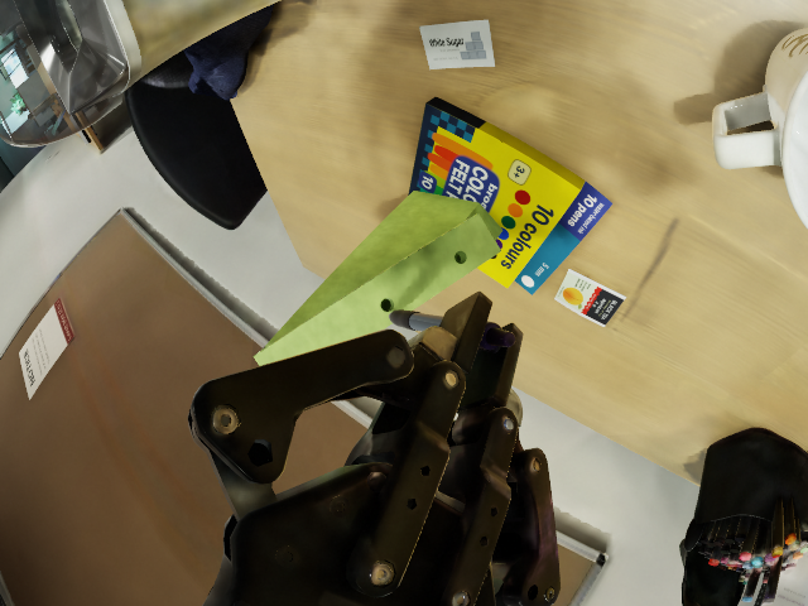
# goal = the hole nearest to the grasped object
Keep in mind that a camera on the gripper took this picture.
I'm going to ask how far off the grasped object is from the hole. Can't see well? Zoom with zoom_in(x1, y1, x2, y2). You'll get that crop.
zoom_in(320, 240, 450, 370)
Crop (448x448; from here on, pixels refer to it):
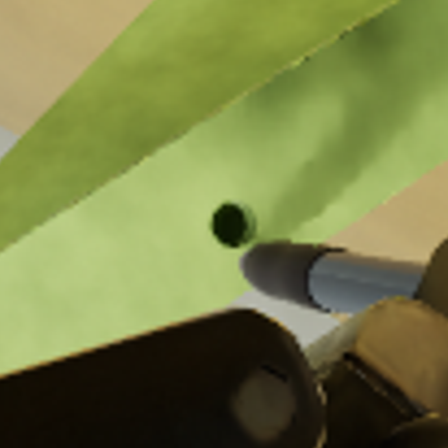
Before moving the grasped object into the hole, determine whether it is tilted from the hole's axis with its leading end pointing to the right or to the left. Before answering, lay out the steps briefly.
Leading end at (246, 263)
50 mm back along its center line: (331, 280)
If it were straight, that would be at (299, 276)
The difference has a component of 32.3 px to the right
At about 5.97 px/mm, that's 32.3 / 5.97 = 5.4 mm
Its rear end leans asin(5.4 / 50) = 6° that way, so its leading end points to the left
So: left
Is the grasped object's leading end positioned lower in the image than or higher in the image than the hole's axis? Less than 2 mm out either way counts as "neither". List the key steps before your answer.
Leading end at (246, 263), hole at (233, 224)
Gap along the axis ≈ 2.4 mm
Pushed straight in, it lands at (244, 262)
Its miss has a component of 38.2 px toward the bottom of the picture
Scale that way ≈ 4.91 px/mm
Offset = 38.2 / 4.91 = 7.8 mm
So: lower
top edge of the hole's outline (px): (233, 200)
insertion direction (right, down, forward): [-0.21, -0.01, 0.98]
